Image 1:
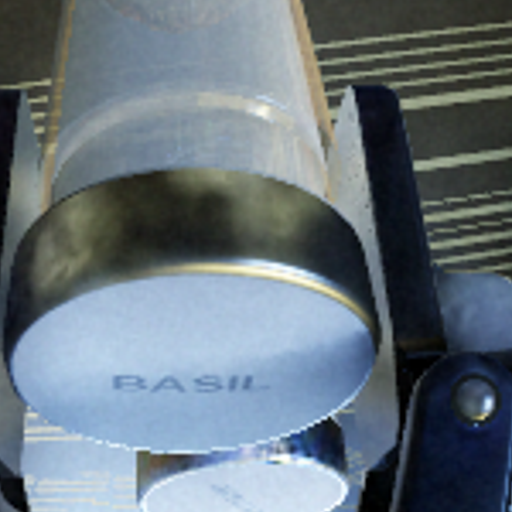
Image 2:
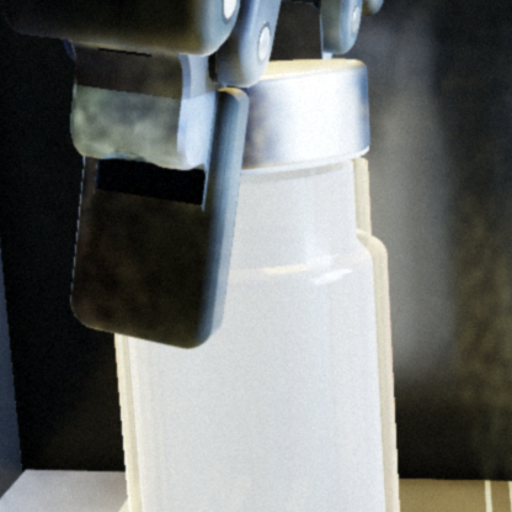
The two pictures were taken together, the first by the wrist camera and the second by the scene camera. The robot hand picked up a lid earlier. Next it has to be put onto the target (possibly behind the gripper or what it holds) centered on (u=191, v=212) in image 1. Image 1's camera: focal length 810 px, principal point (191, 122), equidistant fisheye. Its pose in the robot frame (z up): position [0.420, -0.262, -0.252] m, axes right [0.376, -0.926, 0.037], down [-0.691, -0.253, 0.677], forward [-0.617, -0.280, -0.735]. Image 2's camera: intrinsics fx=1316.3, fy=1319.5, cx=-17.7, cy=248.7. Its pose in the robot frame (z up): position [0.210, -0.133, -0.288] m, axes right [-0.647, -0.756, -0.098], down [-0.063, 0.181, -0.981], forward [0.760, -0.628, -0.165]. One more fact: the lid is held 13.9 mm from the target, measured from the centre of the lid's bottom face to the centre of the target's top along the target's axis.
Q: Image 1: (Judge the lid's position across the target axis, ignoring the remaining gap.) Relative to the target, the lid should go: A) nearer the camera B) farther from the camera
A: B
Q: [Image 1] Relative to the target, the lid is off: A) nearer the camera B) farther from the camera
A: A
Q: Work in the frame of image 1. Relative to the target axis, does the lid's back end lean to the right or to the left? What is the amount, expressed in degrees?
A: 0°
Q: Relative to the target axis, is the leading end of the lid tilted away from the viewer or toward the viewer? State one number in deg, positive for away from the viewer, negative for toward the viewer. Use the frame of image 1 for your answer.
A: 0
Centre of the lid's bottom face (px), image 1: (189, 284)
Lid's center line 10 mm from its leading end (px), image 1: (192, 353)
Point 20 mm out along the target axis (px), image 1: (197, 334)
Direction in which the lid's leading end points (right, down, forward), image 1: [-0.04, -0.68, 0.73]
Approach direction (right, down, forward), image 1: [-0.04, -0.68, 0.74]
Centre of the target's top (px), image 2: (244, 244)
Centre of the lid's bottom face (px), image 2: (223, 158)
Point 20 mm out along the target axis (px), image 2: (235, 119)
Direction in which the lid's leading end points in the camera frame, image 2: [0.09, 0.98, 0.17]
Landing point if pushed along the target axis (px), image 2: (229, 245)
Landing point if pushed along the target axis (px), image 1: (185, 202)
